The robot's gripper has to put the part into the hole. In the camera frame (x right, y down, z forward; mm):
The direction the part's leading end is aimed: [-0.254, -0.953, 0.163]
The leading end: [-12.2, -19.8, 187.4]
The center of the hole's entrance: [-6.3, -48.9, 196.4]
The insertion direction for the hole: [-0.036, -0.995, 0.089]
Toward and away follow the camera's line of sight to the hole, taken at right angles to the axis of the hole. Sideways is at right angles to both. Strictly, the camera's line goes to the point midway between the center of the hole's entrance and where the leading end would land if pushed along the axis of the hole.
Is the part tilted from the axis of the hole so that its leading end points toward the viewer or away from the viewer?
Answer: Away
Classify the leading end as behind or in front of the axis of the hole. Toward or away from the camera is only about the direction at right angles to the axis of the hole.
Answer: In front
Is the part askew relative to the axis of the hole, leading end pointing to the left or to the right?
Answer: Left
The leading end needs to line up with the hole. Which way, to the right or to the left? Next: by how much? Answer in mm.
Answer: 7.3 mm right
